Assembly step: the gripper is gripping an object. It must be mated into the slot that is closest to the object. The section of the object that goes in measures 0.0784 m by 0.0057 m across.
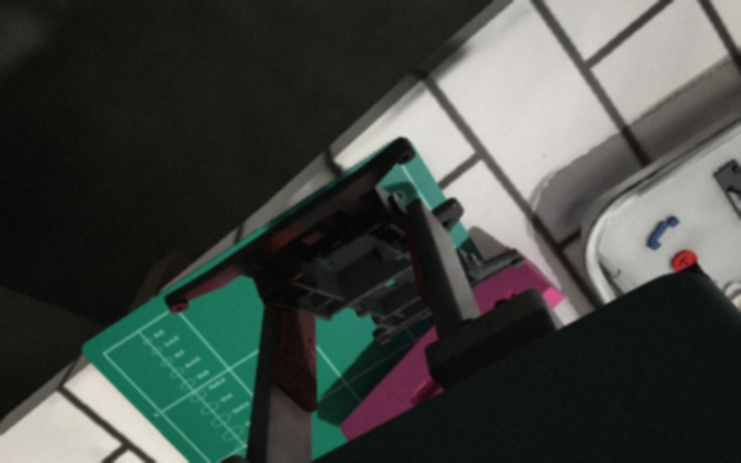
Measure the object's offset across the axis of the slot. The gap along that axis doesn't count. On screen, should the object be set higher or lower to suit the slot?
lower

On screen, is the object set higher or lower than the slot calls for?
higher

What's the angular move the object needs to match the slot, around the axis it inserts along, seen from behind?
15 degrees counterclockwise

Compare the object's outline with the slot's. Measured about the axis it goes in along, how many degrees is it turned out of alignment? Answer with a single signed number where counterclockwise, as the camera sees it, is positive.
-15 degrees

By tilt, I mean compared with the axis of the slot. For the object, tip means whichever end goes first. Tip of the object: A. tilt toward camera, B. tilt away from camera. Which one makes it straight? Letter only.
A

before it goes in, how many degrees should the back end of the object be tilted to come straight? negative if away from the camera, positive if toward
-11°

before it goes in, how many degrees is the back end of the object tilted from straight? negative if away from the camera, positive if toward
+11°

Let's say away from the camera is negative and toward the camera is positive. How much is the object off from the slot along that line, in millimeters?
+8 mm

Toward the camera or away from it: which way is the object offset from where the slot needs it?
Toward

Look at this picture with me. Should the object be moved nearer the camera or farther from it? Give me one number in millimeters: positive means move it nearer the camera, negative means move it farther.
-8 mm
